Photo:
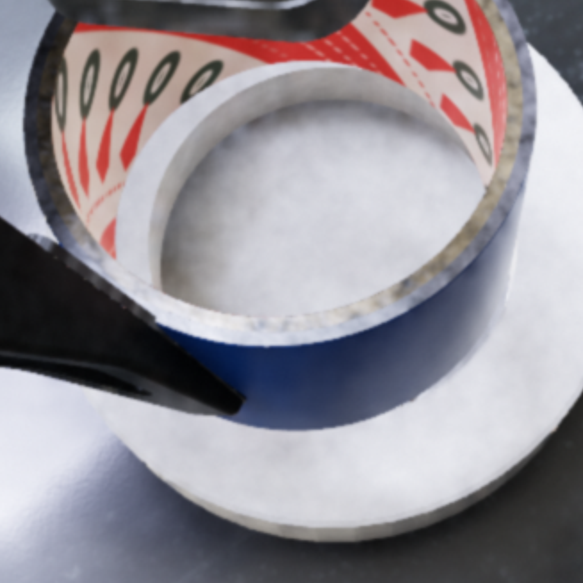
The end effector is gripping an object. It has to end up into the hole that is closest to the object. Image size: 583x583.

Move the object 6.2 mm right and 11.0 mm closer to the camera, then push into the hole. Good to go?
No. That move goes the wrong way. Tilt the object's rear end 5 degrees closer to the camera, pivoting on its bottom. Move the object 6.2 mm right and 11.0 mm farther from the camera. Then slide it straight in.
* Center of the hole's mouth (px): [332, 238]
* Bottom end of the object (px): [301, 227]
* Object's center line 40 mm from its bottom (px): [282, 127]
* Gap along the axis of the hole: 40.2 mm
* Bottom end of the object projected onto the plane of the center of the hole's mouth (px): [311, 288]
